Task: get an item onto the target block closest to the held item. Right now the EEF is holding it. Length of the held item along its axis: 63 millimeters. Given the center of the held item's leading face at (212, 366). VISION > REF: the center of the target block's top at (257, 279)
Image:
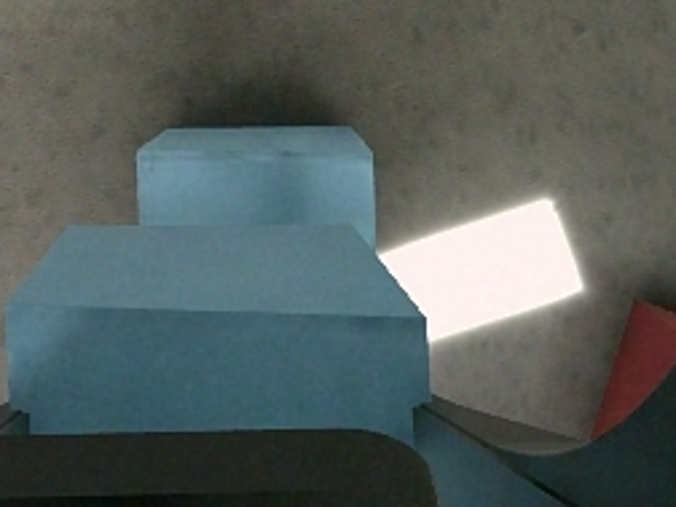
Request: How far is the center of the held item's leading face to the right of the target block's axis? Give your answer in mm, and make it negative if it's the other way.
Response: -7.0

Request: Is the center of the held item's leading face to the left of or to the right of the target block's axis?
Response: left

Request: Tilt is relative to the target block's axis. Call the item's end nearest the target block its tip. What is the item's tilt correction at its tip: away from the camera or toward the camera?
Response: The tip needs 2° toward the camera.

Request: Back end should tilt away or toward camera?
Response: away

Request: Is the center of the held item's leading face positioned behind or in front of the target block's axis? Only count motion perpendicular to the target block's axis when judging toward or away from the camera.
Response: behind

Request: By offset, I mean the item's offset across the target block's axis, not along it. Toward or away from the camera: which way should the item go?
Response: Toward the camera

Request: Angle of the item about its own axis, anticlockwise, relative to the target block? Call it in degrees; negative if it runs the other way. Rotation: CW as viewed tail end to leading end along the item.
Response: 0

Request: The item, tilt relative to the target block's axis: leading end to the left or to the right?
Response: left

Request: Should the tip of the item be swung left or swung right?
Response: It should be swung right.
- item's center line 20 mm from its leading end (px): (213, 404)
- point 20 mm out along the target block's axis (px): (254, 304)
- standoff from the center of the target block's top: 32.2 mm
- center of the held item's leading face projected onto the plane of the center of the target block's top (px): (222, 316)
